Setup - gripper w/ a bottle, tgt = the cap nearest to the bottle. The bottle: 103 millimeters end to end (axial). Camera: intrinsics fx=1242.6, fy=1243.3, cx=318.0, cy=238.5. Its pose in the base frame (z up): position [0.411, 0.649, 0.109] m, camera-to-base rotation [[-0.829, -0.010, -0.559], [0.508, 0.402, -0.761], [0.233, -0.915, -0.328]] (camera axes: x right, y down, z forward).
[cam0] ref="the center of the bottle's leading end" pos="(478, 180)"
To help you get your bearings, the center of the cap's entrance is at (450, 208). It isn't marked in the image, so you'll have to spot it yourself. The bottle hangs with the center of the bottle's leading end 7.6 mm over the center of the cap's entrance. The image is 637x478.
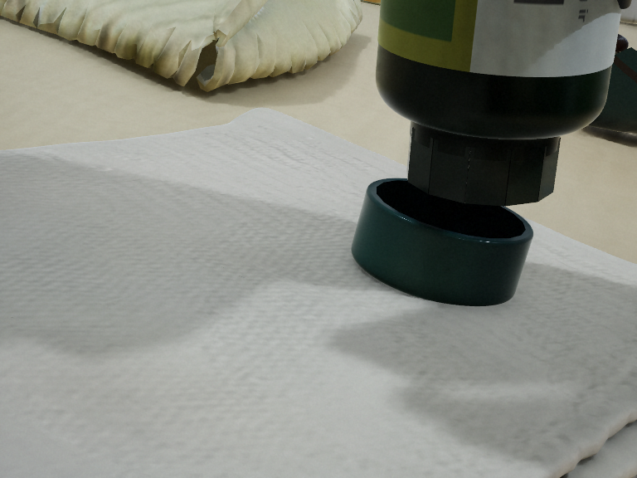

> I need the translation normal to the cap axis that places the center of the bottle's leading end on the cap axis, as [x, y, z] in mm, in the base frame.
[4.5, -1.5, 0.0]

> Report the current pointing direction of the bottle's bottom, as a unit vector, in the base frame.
[-0.16, 0.07, -0.98]

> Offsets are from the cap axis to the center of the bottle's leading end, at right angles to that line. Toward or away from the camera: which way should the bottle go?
Toward the camera

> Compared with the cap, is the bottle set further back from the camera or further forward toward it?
Further back

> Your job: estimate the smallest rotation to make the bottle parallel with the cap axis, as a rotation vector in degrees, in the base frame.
[-4, -9, 0]

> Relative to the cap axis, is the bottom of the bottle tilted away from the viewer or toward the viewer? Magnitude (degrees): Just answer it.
away, 4°

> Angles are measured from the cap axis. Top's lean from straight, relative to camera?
4° toward the camera.

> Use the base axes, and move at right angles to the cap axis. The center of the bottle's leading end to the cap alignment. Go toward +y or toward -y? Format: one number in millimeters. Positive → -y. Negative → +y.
1.5

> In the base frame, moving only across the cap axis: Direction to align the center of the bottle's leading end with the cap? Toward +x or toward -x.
+x
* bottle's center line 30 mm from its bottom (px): (493, 48)
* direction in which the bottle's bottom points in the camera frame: [-0.06, 0.93, 0.36]
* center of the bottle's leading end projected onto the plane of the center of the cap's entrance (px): (469, 211)
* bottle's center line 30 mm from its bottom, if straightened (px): (517, 51)
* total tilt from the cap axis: 10°
